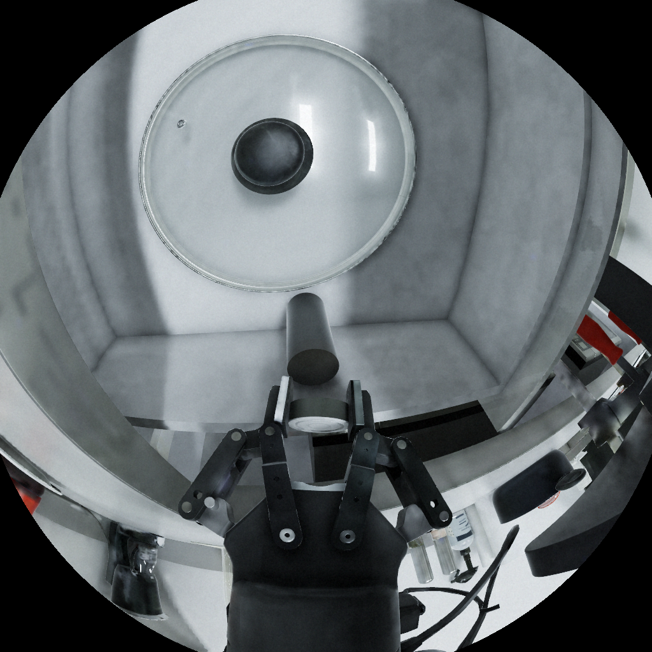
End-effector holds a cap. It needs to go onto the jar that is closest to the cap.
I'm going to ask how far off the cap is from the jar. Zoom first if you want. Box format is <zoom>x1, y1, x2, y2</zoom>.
<zoom>260, 340, 390, 470</zoom>
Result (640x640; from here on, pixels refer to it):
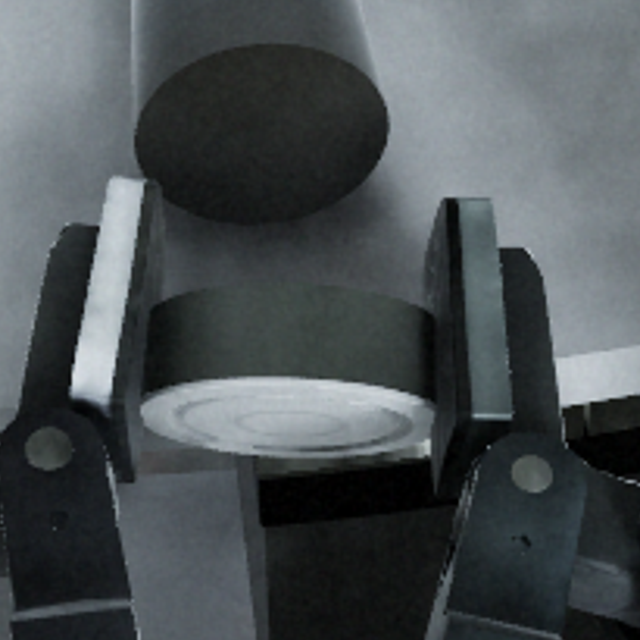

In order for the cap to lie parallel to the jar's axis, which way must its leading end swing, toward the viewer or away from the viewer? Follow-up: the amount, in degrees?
Away, 17°

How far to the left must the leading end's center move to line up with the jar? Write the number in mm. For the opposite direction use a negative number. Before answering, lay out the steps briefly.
Leading end at (293, 334), jar at (262, 141)
Gap along the axis ≈ 37.2 mm
Pushed straight on, it lands at (265, 140)
Its miss has a component of 2.6 px to the right
Scale that way ≈ 6.36 px/mm
Offset = 2.6 / 6.36 = 0.4 mm
=> +0.4

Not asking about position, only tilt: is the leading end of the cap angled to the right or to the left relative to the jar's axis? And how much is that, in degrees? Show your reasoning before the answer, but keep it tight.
Leading end at (293, 334)
10 mm back along its center line: (291, 404)
If it were straight, that would be at (302, 395)
The difference has a component of 12.8 px to the left
At about 7.62 px/mm, that's 12.8 / 7.62 = 1.7 mm
Its tail end leans asin(1.7 / 10) = 10° that way, so its leading end points to the right
=> Right, 10°

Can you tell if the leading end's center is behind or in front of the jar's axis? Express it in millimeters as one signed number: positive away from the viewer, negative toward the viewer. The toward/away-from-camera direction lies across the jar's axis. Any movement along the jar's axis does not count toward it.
0.0
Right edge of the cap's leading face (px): (443, 335)
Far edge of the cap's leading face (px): (306, 375)
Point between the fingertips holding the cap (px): (298, 214)
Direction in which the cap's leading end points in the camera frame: [0.02, -0.80, 0.61]
